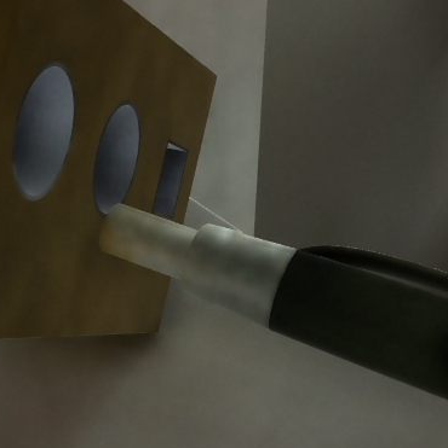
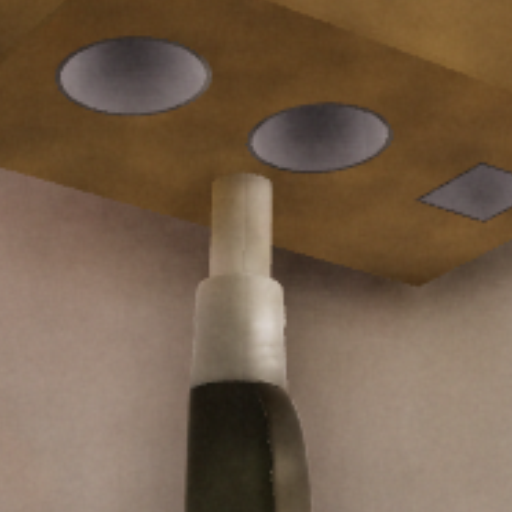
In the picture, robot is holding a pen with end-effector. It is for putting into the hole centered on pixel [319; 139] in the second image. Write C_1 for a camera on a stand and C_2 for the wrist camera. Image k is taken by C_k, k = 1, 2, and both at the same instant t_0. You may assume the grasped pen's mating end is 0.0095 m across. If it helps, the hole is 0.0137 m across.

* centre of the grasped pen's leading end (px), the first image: (109, 226)
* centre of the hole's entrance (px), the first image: (117, 159)
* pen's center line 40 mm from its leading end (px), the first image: (438, 345)
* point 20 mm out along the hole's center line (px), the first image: (274, 192)
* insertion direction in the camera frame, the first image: [-0.92, -0.21, 0.34]
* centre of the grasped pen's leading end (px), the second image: (242, 182)
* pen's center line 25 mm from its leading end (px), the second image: (240, 419)
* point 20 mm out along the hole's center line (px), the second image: (333, 321)
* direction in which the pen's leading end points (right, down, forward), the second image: [0.02, -0.94, 0.35]
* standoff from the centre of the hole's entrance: 2.3 mm
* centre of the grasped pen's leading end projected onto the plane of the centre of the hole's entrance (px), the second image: (241, 162)
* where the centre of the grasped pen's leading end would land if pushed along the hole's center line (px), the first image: (92, 222)
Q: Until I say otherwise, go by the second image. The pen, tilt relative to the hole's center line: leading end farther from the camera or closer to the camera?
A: closer
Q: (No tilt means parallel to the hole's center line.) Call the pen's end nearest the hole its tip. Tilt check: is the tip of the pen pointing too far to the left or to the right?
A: right
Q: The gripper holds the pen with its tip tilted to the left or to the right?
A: The tip is tilted to the right.
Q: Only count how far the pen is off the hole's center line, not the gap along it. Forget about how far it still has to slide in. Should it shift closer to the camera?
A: Yes
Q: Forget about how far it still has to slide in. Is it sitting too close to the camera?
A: No
